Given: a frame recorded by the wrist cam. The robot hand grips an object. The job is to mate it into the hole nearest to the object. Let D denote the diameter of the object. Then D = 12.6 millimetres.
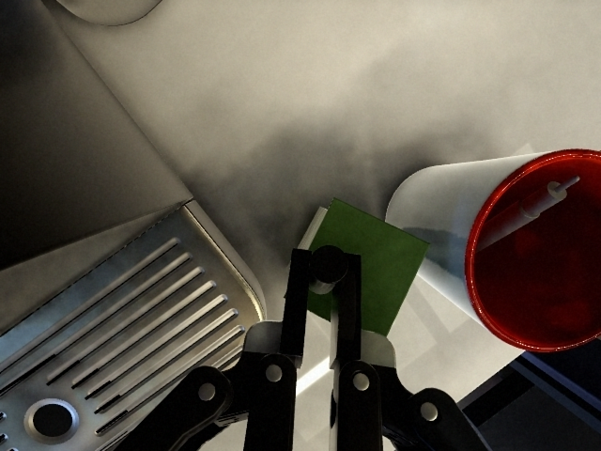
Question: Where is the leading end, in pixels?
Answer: (320, 279)

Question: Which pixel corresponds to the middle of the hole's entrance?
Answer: (320, 278)

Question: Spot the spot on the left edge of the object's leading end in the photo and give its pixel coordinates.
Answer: (306, 279)

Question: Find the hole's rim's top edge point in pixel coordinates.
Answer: (320, 263)

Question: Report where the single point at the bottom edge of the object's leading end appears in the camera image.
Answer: (321, 294)

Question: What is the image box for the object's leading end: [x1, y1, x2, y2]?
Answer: [306, 265, 335, 294]

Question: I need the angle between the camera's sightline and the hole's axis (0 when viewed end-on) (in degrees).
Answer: 2°

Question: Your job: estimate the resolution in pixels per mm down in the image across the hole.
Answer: 2.3

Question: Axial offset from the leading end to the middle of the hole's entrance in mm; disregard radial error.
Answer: Can't tell exactly when looking along the axis: roughly 0 to 11 mm. A side view would settle it.

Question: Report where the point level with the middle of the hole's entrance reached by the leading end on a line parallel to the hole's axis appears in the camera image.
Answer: (320, 279)

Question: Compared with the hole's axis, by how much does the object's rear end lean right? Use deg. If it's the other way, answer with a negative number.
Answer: +4

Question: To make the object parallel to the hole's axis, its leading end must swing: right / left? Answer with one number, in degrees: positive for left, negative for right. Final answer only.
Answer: -4

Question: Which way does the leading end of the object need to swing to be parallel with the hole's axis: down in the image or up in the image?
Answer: up

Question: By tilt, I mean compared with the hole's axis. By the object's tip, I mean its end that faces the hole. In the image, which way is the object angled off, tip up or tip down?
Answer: Tip down

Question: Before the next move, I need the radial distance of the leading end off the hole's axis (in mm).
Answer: 0.3 mm
